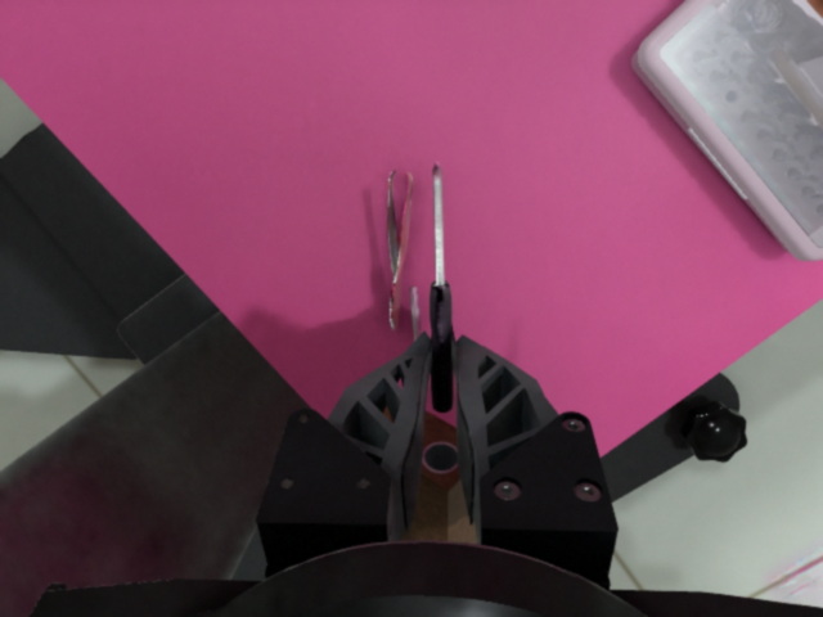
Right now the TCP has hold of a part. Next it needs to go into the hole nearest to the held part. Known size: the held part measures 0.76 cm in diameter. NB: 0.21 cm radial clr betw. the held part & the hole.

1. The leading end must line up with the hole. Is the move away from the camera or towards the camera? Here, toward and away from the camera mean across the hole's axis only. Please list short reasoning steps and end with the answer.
Leading end at (442, 406), hole at (441, 457)
Gap along the axis ≈ 23.2 mm
Pushed straight in, it lands at (443, 453)
Its miss has a component of 3.5 px away from the camera
Scale that way ≈ 2.19 px/mm
Offset = 3.5 / 2.19 = 1.6 mm
Answer: Towards
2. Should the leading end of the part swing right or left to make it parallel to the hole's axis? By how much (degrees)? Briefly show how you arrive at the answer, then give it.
Leading end at (442, 406)
50 mm back along its center line: (439, 274)
If it were straight, that would be at (442, 282)
The difference has a component of 3.0 px left
At about 3.44 px/mm, that's 3.0 / 3.44 = 0.9 mm
Its back end leans asin(0.9 / 50) = 1° that way, so its leading end points right
Answer: Left, 1°
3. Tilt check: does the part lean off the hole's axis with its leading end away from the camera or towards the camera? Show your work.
Leading end at (442, 406)
50 mm back along its center line: (439, 274)
If it were straight, that would be at (442, 282)
The difference has a component of 8.6 px away from the camera
At about 1.91 px/mm, that's 8.6 / 1.91 = 4.5 mm
Its back end leans asin(4.5 / 50) = 5° that way, so its leading end points towards the camera
Answer: Towards
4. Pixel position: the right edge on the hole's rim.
(458, 457)
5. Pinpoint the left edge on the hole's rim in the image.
(424, 457)
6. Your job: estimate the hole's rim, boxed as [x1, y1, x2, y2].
[424, 444, 457, 470]
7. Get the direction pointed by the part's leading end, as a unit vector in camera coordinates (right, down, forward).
[0.05, 0.85, 0.52]
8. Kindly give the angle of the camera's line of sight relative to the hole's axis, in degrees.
41°
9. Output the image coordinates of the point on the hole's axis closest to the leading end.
(440, 410)
